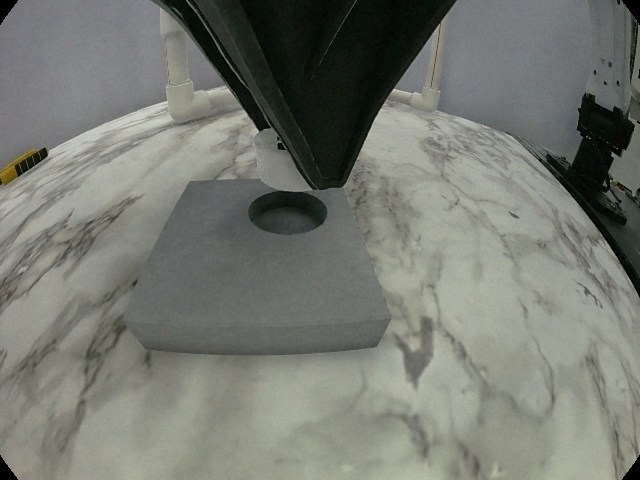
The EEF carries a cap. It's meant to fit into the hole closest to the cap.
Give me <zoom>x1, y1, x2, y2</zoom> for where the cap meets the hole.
<zoom>190, 70, 390, 270</zoom>
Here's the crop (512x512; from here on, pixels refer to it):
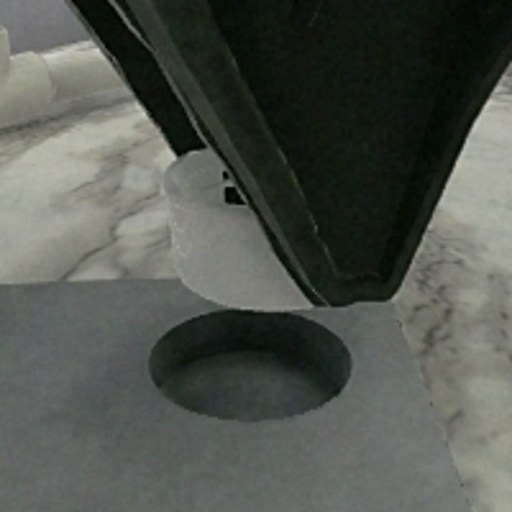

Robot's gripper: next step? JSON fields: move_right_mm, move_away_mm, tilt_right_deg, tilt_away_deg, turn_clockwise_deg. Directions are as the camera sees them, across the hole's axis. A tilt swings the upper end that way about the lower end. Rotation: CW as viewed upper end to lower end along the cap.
{"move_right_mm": -3.7, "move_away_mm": -2.1, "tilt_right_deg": 3, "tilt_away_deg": 2, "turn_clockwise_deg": 0}

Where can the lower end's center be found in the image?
[277, 262]

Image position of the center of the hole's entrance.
[250, 357]

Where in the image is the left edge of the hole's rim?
[149, 356]

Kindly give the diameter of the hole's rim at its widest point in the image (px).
204 px

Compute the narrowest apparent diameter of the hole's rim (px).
113 px

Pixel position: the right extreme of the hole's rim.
[352, 360]

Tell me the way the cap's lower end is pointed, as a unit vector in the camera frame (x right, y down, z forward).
[-0.03, 0.74, 0.67]

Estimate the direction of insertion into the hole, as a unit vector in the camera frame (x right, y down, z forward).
[-0.08, 0.77, 0.63]

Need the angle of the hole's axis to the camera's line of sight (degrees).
57°

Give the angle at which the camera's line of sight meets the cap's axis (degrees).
63°

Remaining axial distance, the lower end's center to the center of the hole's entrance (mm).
15 mm

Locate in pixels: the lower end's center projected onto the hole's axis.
[251, 268]

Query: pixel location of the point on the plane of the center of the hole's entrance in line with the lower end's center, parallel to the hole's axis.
[274, 351]

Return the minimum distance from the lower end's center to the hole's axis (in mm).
4 mm
